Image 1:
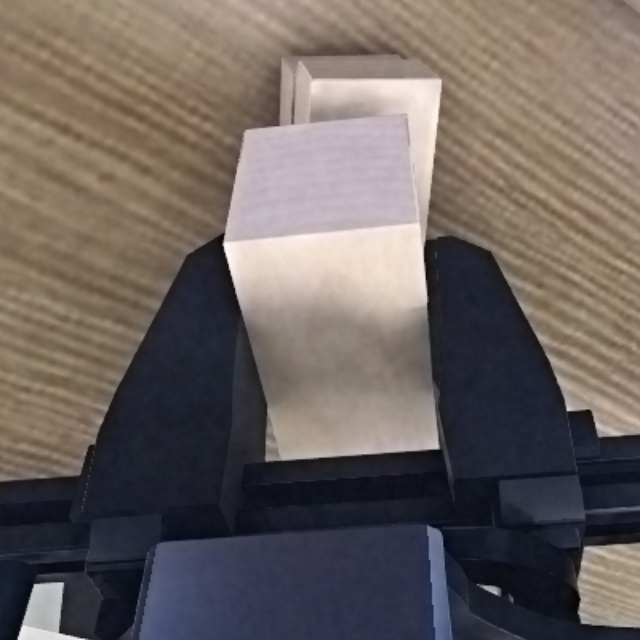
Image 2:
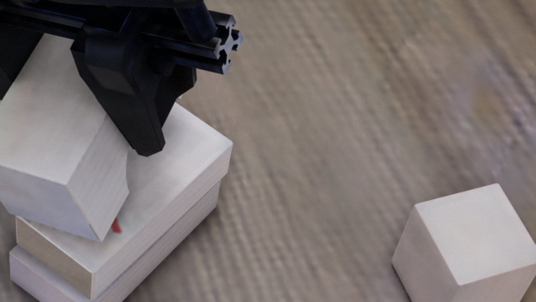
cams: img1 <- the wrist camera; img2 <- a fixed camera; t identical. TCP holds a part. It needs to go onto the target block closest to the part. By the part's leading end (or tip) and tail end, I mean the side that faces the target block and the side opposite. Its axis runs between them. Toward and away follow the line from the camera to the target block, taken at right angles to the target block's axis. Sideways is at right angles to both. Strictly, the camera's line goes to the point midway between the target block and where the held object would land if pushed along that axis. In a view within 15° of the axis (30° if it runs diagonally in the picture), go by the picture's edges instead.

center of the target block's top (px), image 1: [367, 213]
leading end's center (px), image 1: [346, 245]
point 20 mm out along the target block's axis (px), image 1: [395, 261]
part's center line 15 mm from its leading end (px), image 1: [346, 305]
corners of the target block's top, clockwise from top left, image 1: [309, 79], [445, 78], [418, 330], [292, 344]
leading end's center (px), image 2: [108, 134]
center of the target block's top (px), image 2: [128, 175]
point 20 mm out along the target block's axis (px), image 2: [132, 130]
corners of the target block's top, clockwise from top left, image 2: [12, 212], [159, 88], [235, 141], [93, 274]
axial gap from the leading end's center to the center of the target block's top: 12 mm
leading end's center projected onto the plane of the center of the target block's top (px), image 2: [106, 161]
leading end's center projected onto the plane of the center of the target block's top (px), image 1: [332, 217]

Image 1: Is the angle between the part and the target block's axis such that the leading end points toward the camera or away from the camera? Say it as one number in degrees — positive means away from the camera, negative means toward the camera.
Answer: -7.6

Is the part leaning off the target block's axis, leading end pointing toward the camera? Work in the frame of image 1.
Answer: yes

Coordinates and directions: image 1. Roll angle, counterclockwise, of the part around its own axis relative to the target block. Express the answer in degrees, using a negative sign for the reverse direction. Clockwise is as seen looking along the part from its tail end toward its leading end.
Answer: +12.9

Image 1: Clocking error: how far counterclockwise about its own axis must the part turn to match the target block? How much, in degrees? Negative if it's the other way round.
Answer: -12.9

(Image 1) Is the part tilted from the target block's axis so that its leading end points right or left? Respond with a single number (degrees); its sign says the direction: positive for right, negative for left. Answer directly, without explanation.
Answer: +18.6

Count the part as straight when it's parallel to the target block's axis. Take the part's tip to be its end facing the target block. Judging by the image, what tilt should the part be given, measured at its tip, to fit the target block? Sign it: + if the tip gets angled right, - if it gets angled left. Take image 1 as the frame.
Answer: -18.6°

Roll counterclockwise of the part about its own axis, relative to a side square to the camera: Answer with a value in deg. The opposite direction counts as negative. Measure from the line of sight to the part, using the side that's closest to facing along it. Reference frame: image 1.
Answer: +6.7

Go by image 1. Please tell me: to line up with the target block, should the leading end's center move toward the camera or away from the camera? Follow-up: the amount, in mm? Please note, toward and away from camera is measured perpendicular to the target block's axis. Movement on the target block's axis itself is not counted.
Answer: 3 mm away

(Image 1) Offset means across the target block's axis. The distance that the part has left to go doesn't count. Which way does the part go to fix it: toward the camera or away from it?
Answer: Away from the camera, 3 mm.
